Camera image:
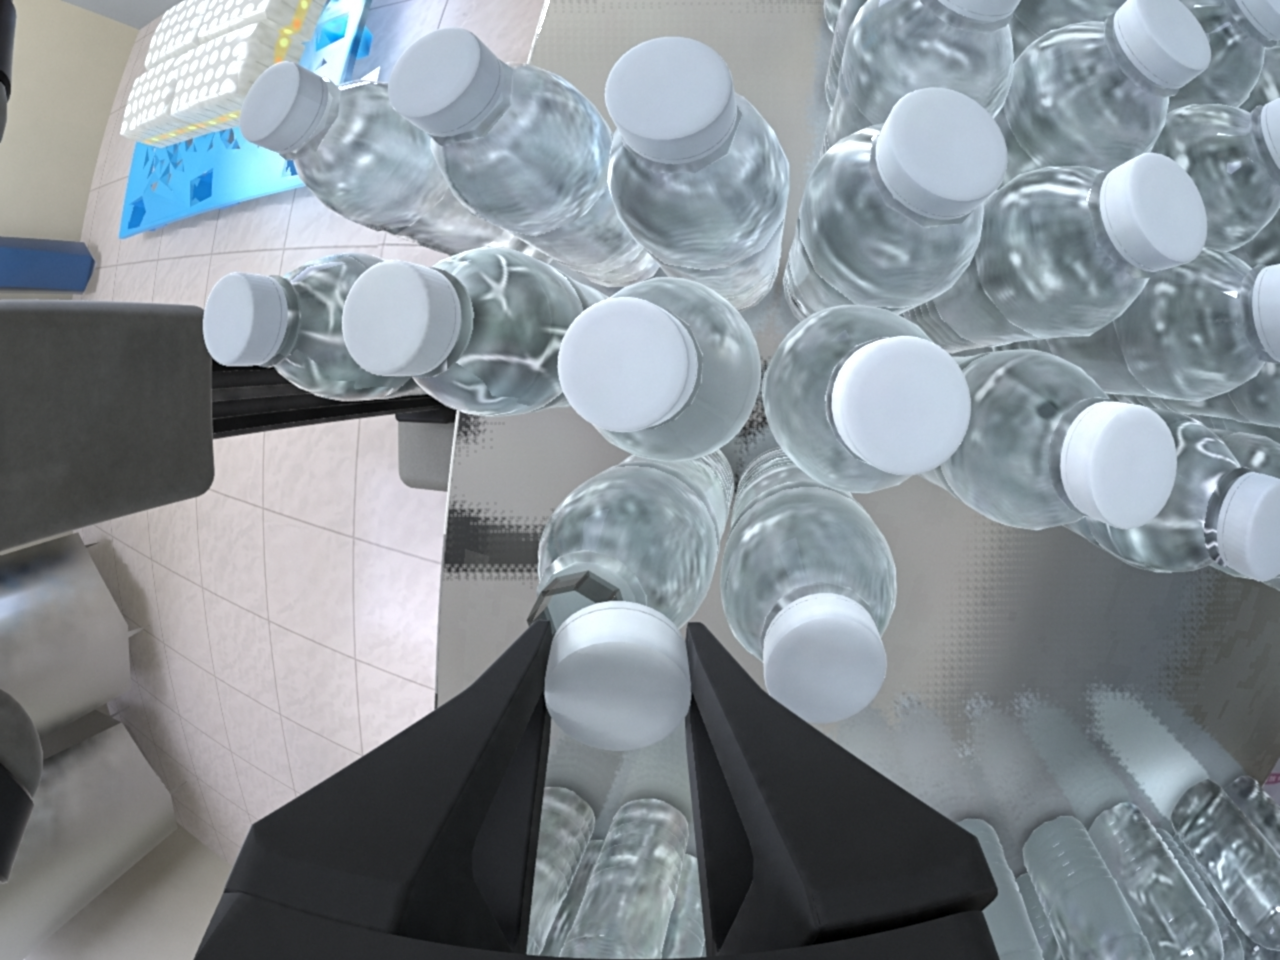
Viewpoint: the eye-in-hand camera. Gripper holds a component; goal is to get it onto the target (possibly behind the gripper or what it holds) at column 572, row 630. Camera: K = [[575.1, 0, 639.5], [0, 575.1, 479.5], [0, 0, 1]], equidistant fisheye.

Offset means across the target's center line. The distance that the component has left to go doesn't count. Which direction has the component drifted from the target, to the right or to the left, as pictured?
It has drifted to the right.

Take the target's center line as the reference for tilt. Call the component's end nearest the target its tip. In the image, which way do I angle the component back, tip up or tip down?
Tip down

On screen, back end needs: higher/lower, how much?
Higher, 8°

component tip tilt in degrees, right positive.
-13
